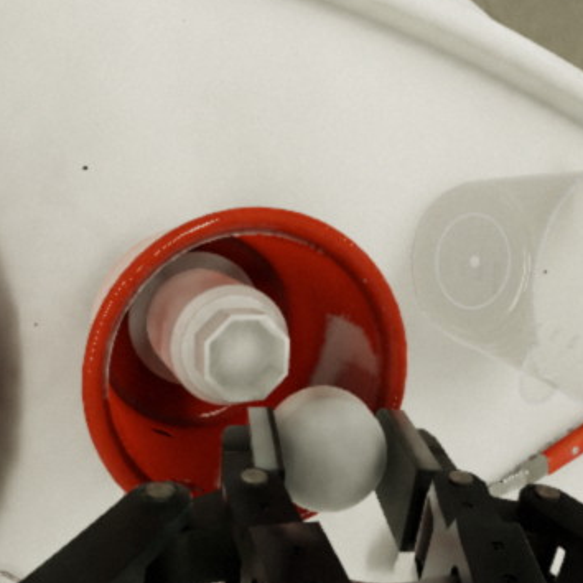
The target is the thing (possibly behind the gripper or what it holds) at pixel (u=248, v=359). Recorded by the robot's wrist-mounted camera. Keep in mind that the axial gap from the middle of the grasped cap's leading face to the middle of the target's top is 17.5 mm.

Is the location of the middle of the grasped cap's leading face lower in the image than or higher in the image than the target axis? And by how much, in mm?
Lower, 20.3 mm
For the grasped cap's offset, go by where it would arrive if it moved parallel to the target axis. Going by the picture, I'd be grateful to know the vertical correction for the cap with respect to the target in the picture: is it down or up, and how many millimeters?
Up, 20.3 mm
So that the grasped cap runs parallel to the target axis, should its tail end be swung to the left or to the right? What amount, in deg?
Right, 13.7 degrees
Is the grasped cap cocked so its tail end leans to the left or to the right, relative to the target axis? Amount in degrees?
Left, 13.7 degrees
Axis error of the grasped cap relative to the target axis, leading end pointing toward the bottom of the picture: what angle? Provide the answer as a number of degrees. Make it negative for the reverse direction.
8.9
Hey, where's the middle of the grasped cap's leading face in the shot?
(321, 445)
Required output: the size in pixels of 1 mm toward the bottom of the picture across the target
3.5
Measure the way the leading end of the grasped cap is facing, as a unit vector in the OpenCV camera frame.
[0.05, -0.11, 0.99]
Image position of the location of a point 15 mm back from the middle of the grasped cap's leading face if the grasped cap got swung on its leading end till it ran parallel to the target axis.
(344, 466)
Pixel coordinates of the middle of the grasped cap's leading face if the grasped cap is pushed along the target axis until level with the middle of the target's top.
(297, 424)
